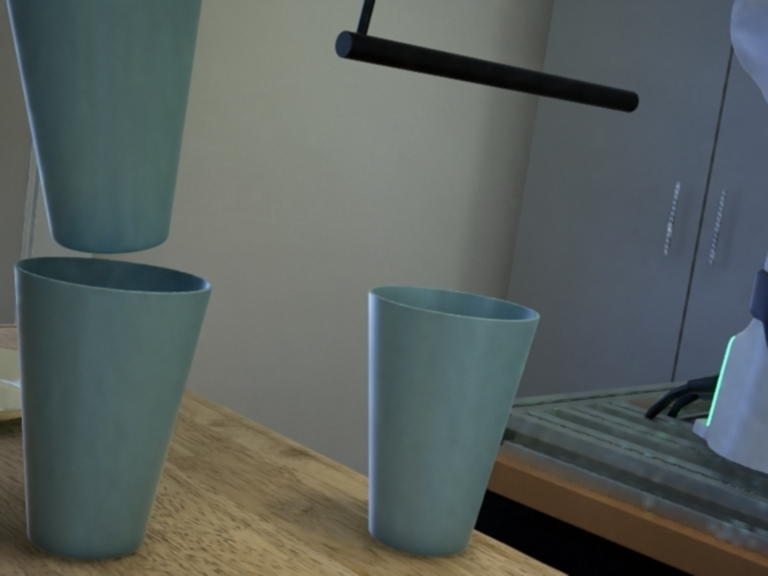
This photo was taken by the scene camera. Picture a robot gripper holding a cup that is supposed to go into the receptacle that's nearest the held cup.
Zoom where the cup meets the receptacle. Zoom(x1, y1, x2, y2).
zoom(0, 0, 420, 420)
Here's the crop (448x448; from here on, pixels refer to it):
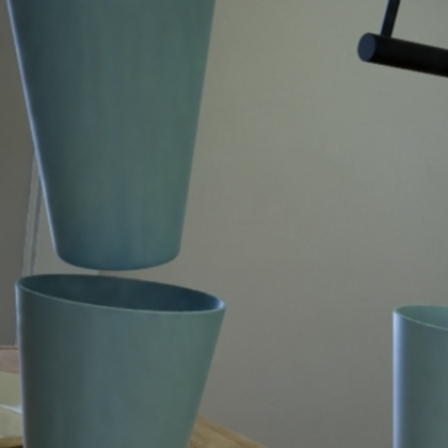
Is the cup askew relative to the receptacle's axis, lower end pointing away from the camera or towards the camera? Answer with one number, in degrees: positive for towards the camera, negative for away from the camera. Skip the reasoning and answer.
-9
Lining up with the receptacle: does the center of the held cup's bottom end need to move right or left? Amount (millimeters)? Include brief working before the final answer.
Lower end at (118, 255), receptacle at (123, 292)
Gap along the axis ≈ 13.5 mm
Pushed straight in, it lands at (114, 285)
Its miss has a component of 9.3 px left
Scale that way ≈ 2.38 px/mm
Offset = 9.3 / 2.38 = 3.9 mm
Final answer: right, 3.9 mm
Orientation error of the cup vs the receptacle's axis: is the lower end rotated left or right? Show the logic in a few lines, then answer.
Lower end at (118, 255)
50 mm back along its center line: (115, 141)
If it were straight, that would be at (130, 140)
The difference has a component of 14.8 px left
At about 2.42 px/mm, that's 14.8 / 2.42 = 6.1 mm
Its top leans asin(6.1 / 50) = 7° that way, so its lower end points right
Final answer: right
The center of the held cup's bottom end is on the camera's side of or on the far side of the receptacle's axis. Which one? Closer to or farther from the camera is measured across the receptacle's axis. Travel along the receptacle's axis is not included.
far side
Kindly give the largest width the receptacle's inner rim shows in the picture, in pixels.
205 px
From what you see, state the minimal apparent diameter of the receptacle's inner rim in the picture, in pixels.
31 px
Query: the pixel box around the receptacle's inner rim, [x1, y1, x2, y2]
[19, 274, 223, 311]
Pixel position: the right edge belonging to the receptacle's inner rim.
(223, 302)
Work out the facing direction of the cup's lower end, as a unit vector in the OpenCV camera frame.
[-0.05, 0.95, 0.31]
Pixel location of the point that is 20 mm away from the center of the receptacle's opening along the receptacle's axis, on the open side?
(128, 245)
